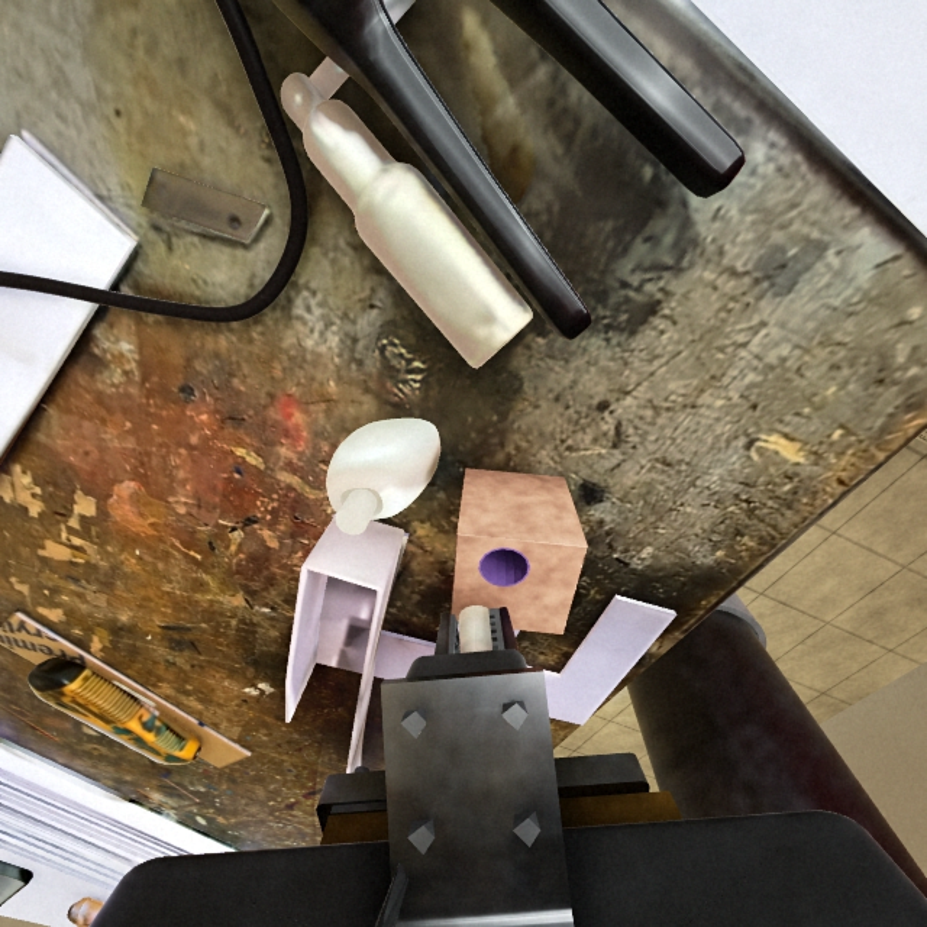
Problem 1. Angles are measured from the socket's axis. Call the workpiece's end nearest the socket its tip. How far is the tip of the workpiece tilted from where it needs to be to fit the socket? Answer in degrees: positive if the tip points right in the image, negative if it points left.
-4.0°
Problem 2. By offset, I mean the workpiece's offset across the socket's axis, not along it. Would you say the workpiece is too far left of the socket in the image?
Yes
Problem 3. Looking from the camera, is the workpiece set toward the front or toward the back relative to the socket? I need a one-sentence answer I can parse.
It is set toward the back.
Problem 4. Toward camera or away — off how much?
17.0 mm away from the camera.
